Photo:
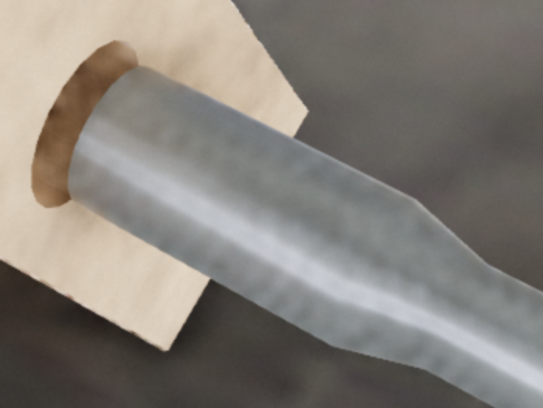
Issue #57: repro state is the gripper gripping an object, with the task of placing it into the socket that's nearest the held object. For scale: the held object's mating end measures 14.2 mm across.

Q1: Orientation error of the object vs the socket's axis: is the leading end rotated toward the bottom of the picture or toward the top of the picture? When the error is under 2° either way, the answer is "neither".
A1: neither
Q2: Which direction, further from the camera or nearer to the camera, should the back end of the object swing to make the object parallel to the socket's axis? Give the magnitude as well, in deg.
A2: 0°
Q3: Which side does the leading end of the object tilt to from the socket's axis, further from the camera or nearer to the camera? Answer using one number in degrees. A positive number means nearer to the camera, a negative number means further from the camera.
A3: 0
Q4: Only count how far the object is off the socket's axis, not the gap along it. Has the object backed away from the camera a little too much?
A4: Yes
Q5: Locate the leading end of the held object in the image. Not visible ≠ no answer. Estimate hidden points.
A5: [113, 136]
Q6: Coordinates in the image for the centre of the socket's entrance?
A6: [86, 126]
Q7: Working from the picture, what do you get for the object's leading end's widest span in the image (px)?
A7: 154
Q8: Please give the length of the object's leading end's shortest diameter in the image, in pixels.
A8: 59
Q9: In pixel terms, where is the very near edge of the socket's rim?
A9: [50, 108]
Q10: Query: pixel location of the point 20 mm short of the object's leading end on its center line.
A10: [295, 232]
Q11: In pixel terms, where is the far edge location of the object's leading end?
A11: [139, 149]
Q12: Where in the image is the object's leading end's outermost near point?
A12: [85, 122]
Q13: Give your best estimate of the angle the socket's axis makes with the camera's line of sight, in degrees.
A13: 66
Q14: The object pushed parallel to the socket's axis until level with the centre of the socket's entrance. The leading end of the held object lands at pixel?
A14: [99, 129]
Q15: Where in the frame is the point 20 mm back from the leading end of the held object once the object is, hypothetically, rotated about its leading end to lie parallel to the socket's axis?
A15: [296, 229]
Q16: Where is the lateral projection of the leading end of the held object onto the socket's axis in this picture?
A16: [100, 133]
